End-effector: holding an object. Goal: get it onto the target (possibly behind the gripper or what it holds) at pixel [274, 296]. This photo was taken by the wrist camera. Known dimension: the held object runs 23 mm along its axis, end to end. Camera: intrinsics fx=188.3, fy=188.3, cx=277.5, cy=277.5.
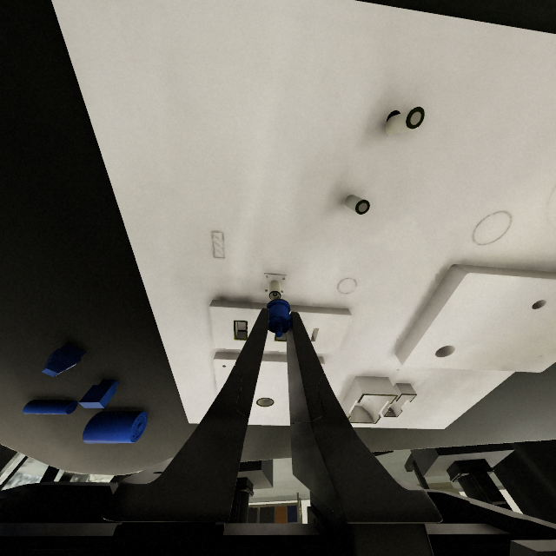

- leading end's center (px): (278, 307)
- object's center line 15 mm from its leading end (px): (278, 324)
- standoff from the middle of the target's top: 16 mm
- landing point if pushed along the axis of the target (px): (277, 292)
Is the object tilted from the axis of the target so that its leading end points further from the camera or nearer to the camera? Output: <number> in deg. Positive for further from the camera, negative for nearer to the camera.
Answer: 0.2
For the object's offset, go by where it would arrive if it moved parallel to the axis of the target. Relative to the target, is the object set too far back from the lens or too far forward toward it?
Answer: Too far forward toward the lens, 3 mm.
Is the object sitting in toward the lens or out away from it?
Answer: in
